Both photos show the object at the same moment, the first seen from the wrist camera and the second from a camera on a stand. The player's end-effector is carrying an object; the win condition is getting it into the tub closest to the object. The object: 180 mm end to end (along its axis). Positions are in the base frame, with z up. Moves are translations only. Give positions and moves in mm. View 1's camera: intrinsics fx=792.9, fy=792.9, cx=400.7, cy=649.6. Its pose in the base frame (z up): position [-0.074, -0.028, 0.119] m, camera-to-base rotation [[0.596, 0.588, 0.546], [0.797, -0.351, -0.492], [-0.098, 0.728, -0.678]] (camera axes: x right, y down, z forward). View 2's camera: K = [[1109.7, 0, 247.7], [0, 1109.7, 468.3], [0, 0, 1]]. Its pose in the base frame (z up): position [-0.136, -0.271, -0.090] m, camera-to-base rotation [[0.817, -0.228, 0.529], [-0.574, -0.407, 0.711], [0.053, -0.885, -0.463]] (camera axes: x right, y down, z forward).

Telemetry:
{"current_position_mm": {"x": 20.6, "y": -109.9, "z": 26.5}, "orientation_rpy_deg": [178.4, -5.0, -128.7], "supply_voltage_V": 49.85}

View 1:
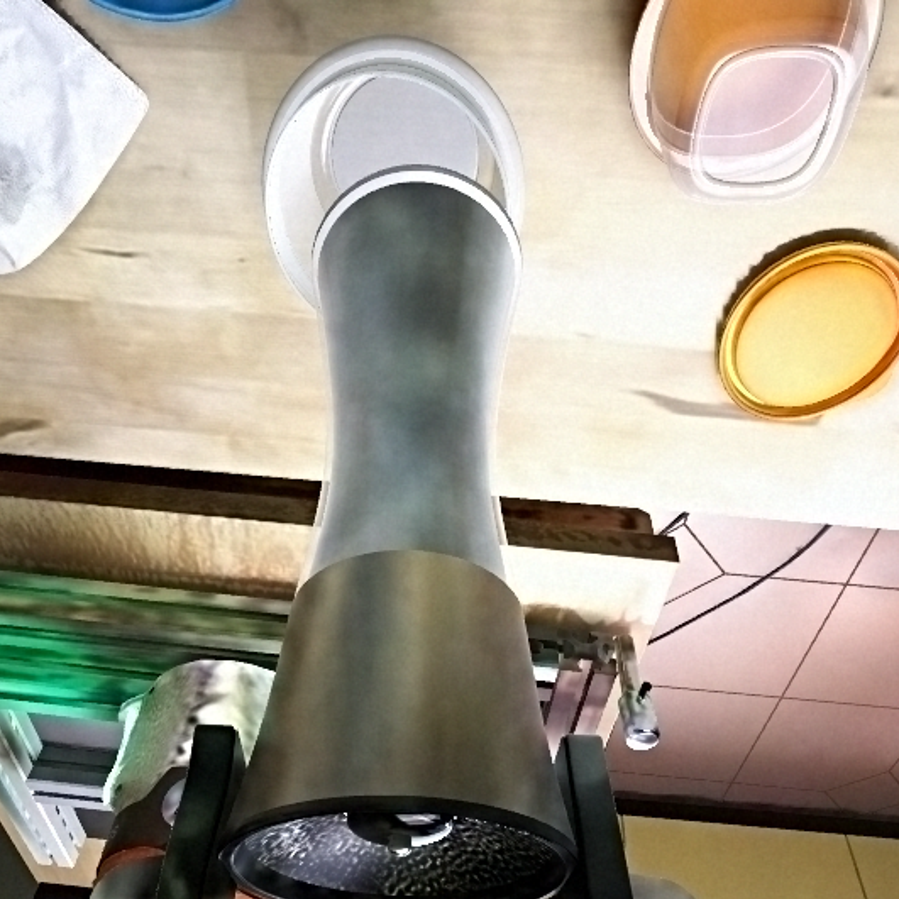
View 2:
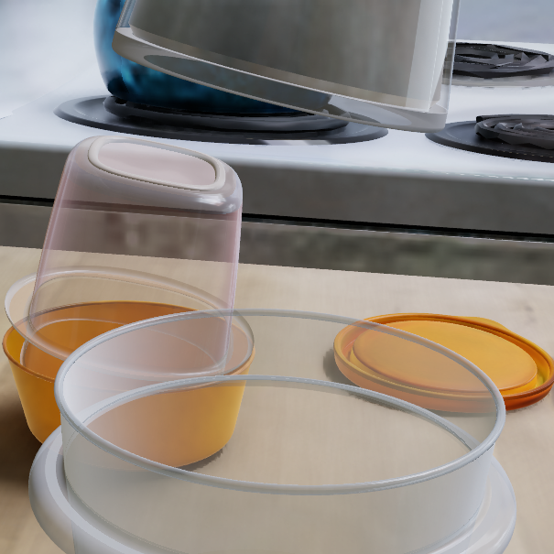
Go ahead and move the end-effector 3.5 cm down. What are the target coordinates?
{"x": 20.6, "y": -109.9, "z": -8.5}
